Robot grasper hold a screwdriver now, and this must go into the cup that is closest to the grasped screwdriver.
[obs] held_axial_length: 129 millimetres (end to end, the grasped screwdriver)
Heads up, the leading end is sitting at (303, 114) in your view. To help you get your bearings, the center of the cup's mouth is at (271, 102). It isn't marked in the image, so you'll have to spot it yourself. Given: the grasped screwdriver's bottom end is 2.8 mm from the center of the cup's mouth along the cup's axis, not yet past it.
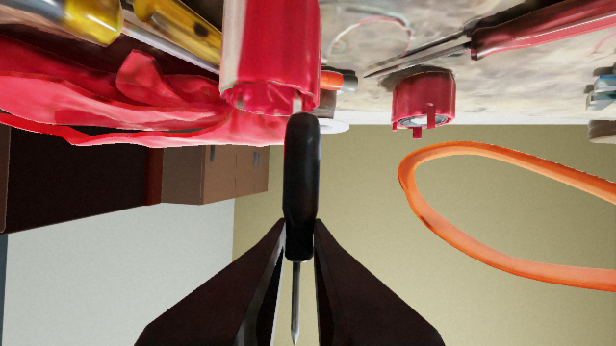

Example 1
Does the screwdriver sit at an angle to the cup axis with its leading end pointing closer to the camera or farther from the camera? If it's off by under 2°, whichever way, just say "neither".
neither
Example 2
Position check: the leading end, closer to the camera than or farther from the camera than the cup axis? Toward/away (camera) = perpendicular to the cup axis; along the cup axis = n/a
farther
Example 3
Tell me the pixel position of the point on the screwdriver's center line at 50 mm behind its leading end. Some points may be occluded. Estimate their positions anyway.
(300, 202)
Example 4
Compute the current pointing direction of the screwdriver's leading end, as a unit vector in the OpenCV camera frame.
[0.03, -1.00, 0.02]
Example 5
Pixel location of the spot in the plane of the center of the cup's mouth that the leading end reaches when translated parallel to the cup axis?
(303, 109)
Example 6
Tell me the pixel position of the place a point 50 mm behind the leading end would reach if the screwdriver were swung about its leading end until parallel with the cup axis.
(300, 201)
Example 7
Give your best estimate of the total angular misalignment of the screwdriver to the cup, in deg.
1°
